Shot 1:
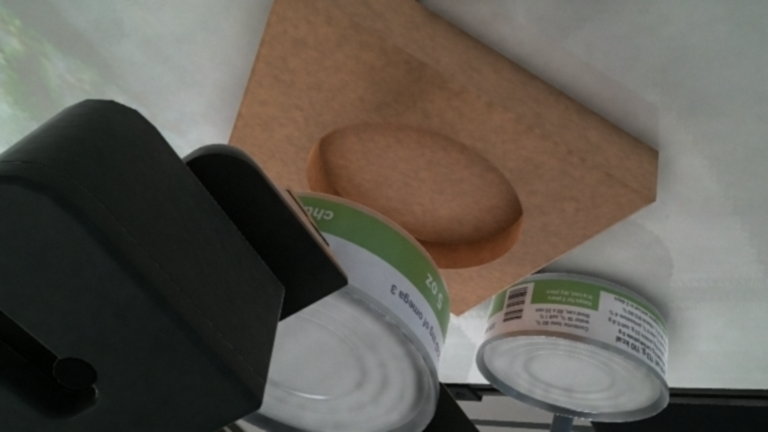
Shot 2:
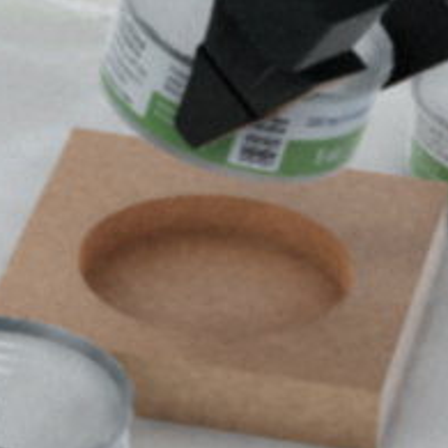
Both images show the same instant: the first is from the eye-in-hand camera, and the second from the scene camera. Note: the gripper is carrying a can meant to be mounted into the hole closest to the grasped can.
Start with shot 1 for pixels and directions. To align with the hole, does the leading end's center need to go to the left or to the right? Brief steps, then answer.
Leading end at (329, 284), hole at (410, 204)
Gap along the axis ≈ 43.9 mm
Pushed straight in, it lands at (371, 188)
Its miss has a component of 42.1 px to the left
Scale that way ≈ 2.63 px/mm
Offset = 42.1 / 2.63 = 16.0 mm
Answer: Right
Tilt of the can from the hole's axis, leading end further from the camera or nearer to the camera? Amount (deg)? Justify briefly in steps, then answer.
If it were straight, the can would be seen about 64° from end-on
It's seen about 50° from end-on
Its rear end leans 64 - 50 = 14° nearer to the camera, so its leading end points further from the camera
Answer: 14 degrees further
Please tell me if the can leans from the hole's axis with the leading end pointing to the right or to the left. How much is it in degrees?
0 degrees
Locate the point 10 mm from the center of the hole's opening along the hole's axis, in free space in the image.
(402, 225)
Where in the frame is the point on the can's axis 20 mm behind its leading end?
(309, 330)
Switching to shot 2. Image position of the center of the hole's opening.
(215, 263)
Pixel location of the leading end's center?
(225, 114)
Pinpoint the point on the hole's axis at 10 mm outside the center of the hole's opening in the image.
(217, 235)
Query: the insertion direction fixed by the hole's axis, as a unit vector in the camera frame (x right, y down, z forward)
[-0.06, 0.85, 0.52]
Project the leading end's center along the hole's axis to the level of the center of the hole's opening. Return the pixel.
(217, 237)
